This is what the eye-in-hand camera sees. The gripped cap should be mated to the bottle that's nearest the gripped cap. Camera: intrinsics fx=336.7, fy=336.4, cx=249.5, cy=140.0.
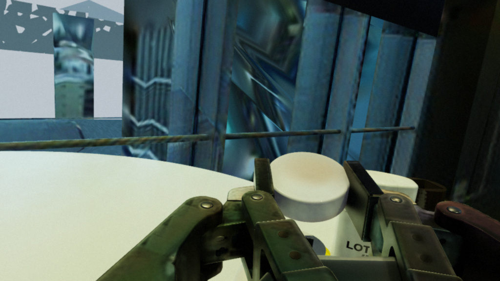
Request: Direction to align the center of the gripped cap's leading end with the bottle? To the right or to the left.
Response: left
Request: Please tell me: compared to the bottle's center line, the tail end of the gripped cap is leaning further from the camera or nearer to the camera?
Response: nearer
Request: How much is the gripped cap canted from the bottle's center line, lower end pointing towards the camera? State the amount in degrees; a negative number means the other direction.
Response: -21
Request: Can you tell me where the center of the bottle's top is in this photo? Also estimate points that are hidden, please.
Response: (291, 243)
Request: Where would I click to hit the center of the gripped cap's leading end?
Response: (305, 193)
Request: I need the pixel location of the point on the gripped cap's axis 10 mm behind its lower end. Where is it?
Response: (307, 177)
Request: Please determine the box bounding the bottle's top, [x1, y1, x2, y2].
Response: [258, 228, 325, 262]
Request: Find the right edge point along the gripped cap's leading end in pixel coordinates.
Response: (346, 199)
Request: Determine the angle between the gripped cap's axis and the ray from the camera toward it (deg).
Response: 50
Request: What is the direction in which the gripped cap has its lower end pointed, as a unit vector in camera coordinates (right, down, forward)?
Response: [-0.01, 0.85, 0.53]
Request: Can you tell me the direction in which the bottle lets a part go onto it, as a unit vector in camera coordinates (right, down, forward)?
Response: [-0.09, 0.98, 0.20]
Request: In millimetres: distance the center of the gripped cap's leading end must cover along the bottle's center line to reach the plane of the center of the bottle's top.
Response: 27.7 mm
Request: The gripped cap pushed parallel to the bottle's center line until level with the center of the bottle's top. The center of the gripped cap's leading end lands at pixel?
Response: (298, 244)
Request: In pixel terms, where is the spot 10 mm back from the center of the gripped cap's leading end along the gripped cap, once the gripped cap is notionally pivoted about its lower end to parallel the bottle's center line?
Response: (308, 174)
